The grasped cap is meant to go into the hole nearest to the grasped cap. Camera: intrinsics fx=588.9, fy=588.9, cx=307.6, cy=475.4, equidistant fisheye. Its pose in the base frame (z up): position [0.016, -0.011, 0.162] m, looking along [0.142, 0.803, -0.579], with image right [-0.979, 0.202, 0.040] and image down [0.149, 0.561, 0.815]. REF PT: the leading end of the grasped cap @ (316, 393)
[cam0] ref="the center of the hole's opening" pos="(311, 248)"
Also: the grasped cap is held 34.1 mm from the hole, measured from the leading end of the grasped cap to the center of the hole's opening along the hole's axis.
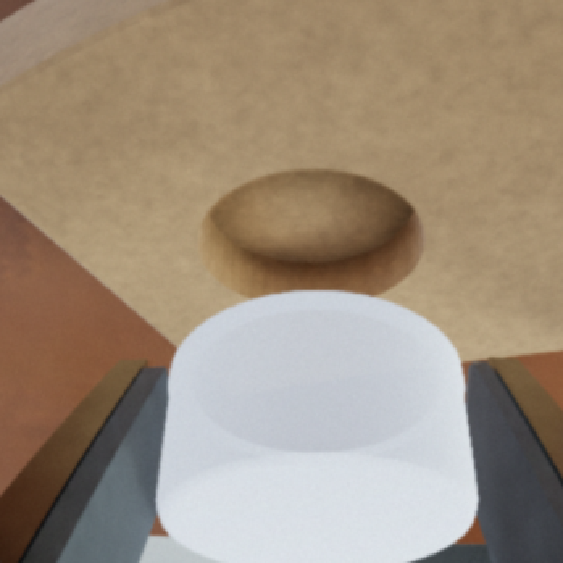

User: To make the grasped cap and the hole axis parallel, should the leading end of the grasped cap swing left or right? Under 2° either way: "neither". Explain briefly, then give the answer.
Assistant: Leading end at (316, 393)
20 mm back along its center line: (317, 529)
If it were straight, that would be at (318, 537)
The difference has a component of 1.3 px left
At about 8.01 px/mm, that's 1.3 / 8.01 = 0.2 mm
Its tail end leans asin(0.2 / 20) = 1° that way, so its leading end points right
Answer: neither
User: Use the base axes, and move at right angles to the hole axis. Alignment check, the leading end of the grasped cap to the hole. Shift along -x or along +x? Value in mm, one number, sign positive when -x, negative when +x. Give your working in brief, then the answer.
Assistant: Move right ≈ -0.3 mm, along [-0.98, 0.18, 0.04]
Move farther from the camera ≈ 11.5 mm, along [0.16, 0.93, -0.33]
x: -0.3 × -0.98 + 11.5 × 0.16 = 2.1 mm
Answer: -2.1
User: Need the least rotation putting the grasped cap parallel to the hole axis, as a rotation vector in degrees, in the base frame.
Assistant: [-10, 1, 1]
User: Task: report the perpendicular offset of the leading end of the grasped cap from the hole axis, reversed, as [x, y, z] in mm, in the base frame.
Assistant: [2.2, 10.6, -3.8]
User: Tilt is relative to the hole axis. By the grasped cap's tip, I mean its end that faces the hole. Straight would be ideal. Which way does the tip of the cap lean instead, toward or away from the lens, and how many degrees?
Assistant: Away from the lens, 11°
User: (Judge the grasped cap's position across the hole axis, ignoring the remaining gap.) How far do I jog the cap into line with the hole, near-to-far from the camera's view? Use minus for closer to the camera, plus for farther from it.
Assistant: +11.5 mm
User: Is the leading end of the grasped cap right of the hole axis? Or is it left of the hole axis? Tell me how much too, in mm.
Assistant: right, 0.3 mm
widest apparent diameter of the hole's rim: 228 px
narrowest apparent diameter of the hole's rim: 138 px
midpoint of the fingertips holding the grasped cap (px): (317, 409)
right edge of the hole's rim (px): (424, 249)
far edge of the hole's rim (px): (312, 308)
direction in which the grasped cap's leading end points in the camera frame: [0.00, -0.89, 0.45]
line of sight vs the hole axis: 52°
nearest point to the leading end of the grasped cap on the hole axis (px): (314, 423)
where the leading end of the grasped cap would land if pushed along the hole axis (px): (312, 207)
